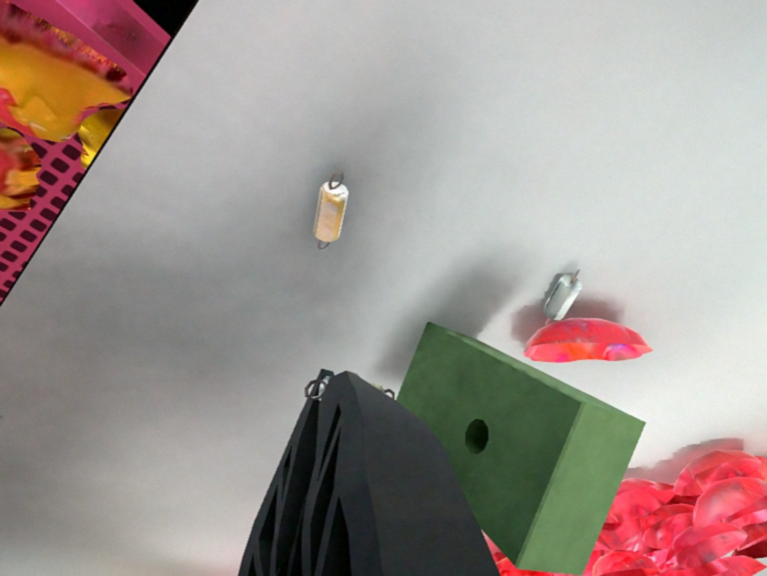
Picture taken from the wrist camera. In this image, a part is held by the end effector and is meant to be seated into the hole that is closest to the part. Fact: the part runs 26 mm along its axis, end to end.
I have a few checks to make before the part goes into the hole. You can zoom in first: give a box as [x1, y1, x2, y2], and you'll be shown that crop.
[300, 320, 540, 560]
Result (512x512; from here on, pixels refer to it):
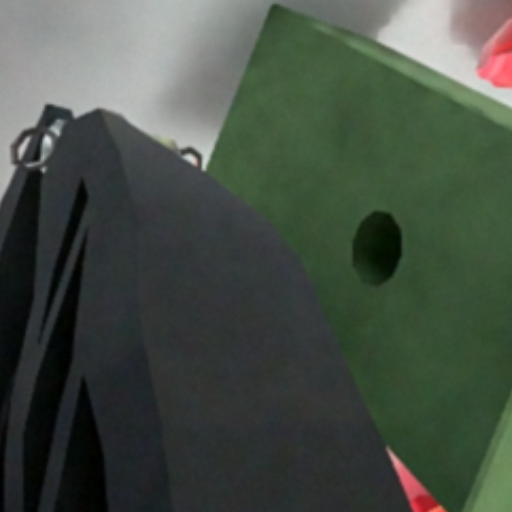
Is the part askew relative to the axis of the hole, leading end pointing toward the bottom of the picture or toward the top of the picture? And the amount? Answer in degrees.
6° up
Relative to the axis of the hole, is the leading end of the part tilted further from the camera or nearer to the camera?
Further
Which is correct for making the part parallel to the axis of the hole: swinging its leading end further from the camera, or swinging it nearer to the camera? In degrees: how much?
5° nearer
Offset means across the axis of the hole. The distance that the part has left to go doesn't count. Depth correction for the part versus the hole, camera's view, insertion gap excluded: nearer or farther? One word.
nearer
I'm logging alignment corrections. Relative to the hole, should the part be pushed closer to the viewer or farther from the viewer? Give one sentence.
It should be pushed closer to the viewer.
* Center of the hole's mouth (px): (376, 248)
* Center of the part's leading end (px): (201, 170)
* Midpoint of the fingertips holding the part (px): (112, 142)
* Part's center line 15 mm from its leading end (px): (98, 157)
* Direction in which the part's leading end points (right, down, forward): [0.82, 0.23, 0.53]
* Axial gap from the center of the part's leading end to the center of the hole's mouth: 0.0246 m
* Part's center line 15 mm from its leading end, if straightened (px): (96, 142)
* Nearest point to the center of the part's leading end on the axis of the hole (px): (219, 208)
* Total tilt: 8°
